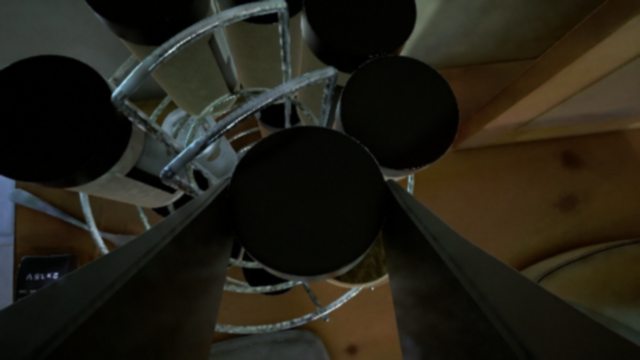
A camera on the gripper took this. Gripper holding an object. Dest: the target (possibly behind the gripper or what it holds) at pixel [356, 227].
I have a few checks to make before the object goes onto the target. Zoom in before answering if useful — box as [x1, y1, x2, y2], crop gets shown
[190, 30, 500, 340]
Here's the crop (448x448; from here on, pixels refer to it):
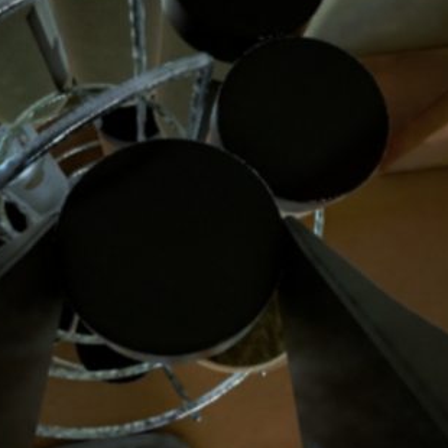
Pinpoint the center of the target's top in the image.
(240, 285)
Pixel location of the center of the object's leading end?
(171, 256)
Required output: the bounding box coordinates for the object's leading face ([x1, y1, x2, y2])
[67, 166, 275, 365]
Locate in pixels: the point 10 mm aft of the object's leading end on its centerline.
(169, 239)
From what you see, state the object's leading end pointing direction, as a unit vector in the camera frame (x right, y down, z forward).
[0.00, 0.41, 0.91]
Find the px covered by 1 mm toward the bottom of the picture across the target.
4.0
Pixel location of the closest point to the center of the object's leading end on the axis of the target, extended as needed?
(254, 282)
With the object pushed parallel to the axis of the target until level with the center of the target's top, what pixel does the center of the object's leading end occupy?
(168, 263)
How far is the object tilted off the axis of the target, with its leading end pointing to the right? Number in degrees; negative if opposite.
4.4
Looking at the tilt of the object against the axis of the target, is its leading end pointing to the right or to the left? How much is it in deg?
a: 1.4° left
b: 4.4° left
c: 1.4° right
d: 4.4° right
d
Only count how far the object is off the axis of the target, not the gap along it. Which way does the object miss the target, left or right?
left
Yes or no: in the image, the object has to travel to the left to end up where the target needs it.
No
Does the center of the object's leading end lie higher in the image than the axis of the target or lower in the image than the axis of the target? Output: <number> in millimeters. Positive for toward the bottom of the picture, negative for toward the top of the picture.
-5
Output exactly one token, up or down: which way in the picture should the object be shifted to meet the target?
down
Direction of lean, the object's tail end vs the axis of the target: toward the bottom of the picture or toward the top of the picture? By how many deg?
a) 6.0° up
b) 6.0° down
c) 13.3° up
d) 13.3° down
c
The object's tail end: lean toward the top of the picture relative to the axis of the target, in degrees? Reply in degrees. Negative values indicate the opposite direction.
13.3
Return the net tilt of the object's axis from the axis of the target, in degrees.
14.1
